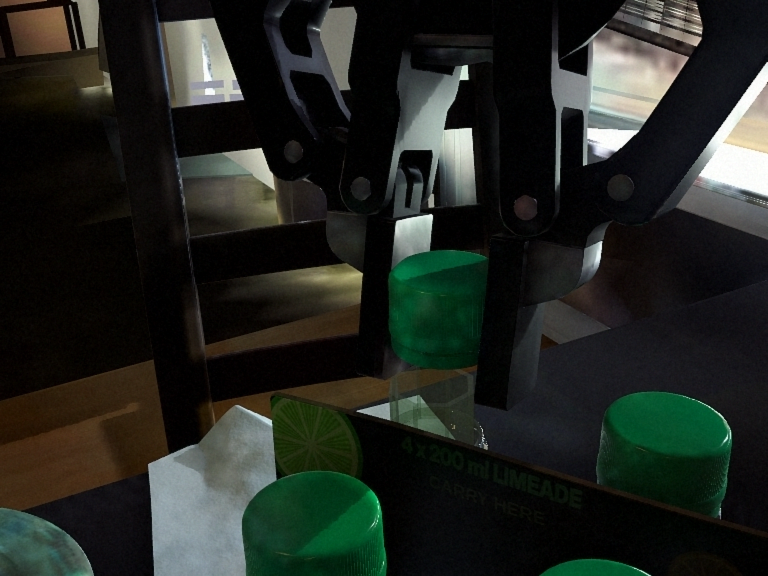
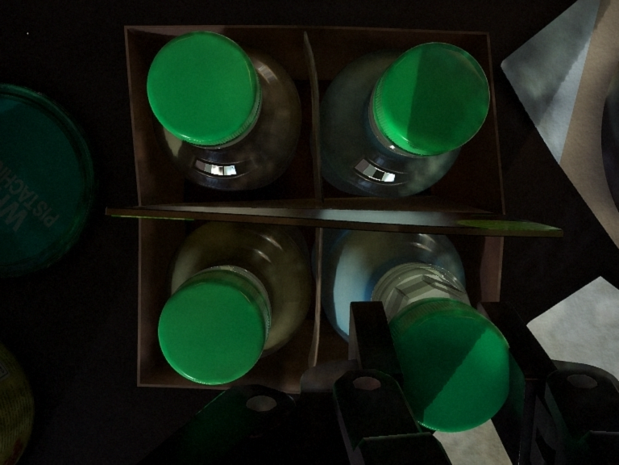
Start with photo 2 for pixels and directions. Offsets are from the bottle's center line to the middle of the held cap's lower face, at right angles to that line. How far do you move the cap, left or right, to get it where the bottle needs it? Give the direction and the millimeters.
1.9 mm right
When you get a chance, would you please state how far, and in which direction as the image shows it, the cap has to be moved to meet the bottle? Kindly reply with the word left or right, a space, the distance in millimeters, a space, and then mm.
right 1.9 mm
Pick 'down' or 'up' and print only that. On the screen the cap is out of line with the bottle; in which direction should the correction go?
up
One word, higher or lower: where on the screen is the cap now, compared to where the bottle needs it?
lower
